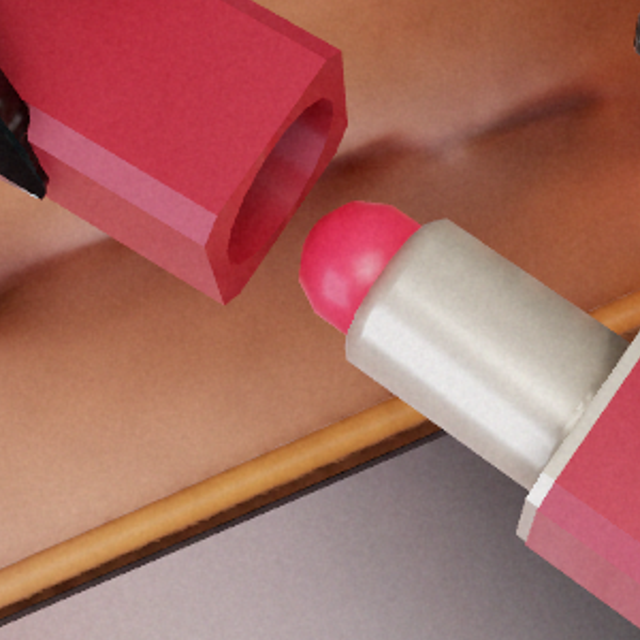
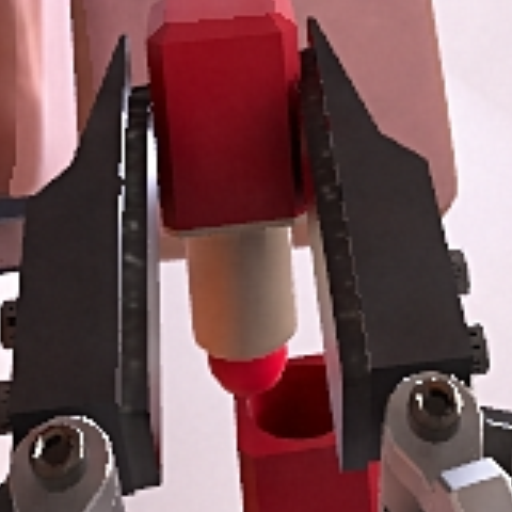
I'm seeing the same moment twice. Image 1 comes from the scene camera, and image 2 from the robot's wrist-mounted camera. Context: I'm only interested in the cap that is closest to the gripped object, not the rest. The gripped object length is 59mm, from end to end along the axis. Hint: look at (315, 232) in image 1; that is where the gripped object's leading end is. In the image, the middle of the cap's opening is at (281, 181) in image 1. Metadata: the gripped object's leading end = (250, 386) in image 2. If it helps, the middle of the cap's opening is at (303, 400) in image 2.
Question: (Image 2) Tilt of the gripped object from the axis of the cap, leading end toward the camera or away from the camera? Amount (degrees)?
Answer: toward, 5°
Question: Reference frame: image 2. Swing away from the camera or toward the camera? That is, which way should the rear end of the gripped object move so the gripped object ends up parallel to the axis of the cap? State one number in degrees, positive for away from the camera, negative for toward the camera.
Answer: -5
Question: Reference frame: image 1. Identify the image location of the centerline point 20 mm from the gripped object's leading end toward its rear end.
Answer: (496, 358)
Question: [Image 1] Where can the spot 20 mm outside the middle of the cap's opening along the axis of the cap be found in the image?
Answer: (478, 297)
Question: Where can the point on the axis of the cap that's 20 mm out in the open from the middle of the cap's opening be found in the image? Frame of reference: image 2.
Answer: (293, 281)
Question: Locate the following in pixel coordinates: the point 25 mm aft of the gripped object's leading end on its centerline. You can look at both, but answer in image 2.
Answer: (237, 229)
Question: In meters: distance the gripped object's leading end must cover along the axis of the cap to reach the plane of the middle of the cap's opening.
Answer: 0.0033 m
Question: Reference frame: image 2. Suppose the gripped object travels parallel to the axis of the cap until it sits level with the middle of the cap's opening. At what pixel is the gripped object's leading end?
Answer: (252, 405)
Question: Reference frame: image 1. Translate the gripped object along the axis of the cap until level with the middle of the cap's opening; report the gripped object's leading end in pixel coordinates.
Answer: (285, 214)
